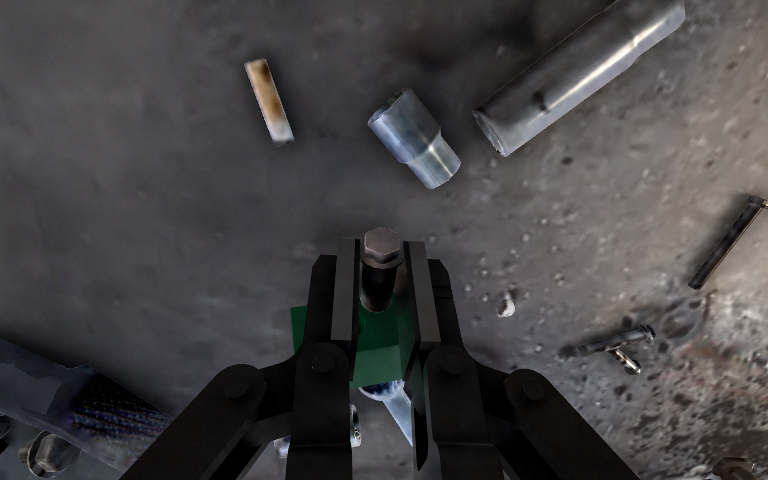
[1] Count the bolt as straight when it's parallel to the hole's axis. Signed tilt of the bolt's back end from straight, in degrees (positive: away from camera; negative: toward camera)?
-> +3°
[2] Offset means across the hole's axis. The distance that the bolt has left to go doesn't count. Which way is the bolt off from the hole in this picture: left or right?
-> right
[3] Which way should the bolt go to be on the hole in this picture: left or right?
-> left
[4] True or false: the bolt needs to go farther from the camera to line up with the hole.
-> False
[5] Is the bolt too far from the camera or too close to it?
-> Too far from the camera, by 2.0 mm.
